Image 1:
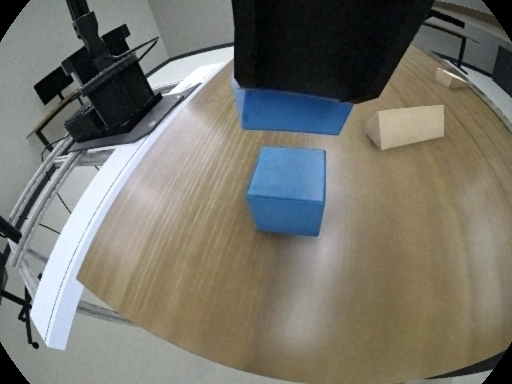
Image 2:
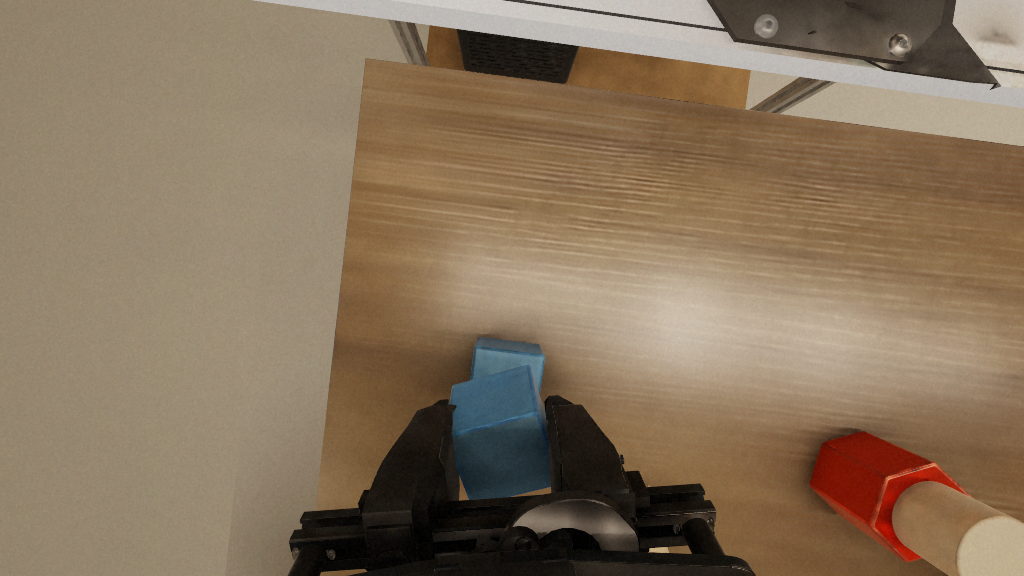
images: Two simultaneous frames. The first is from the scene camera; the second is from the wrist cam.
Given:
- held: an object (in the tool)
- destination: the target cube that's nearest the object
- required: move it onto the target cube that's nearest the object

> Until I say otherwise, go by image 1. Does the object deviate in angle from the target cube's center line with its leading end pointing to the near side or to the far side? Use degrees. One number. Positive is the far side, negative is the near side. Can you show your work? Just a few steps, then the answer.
Leading end at (280, 104)
10 mm back along its center line: (288, 75)
If it were straight, that would be at (276, 74)
The difference has a component of 0.1 px to the near side
At about 1.18 px/mm, that's 0.1 / 1.18 = 0.1 mm
Its rear end leans asin(0.1 / 10) = 1° that way, so its leading end points to the far side
Answer: 1
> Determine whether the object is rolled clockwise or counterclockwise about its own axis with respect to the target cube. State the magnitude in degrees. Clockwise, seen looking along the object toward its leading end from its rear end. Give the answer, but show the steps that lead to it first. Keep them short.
Across its leading end, its midline runs from (234, 102) to (320, 109)
Matched to the target cube, that would run from (236, 94) to (324, 118)
So it's rolled about 23° counterclockwise
Answer: Counterclockwise, 23 degrees
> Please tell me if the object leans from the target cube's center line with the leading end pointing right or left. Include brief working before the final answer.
Leading end at (280, 104)
10 mm back along its center line: (288, 75)
If it were straight, that would be at (276, 74)
The difference has a component of 11.9 px right
At about 3.62 px/mm, that's 11.9 / 3.62 = 3.3 mm
Its rear end leans asin(3.3 / 10) = 19° that way, so its leading end points left
Answer: Left
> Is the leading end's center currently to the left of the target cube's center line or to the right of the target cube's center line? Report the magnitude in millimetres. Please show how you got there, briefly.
Leading end at (280, 104), target cube at (288, 169)
Gap along the axis ≈ 30.6 mm
Pushed straight on, it lands at (288, 172)
Its miss has a component of 0.9 px left
Scale that way ≈ 2.47 px/mm
Offset = 0.9 / 2.47 = 0.4 mm
Answer: Left, 0.4 mm
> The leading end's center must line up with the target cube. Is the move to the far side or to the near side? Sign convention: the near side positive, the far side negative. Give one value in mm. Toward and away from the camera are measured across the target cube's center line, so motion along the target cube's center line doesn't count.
-1.5
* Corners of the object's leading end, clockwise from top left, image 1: (231, 82), (305, 89), (339, 137), (239, 131)
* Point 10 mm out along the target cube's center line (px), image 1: (287, 151)
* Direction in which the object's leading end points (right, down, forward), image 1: [-0.15, 0.59, 0.79]
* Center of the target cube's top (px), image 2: (505, 386)
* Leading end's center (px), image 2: (501, 406)
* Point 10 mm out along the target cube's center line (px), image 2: (505, 392)
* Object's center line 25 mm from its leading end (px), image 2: (502, 454)
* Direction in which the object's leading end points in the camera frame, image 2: [-0.03, -0.37, 0.93]
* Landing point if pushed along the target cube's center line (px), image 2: (501, 386)
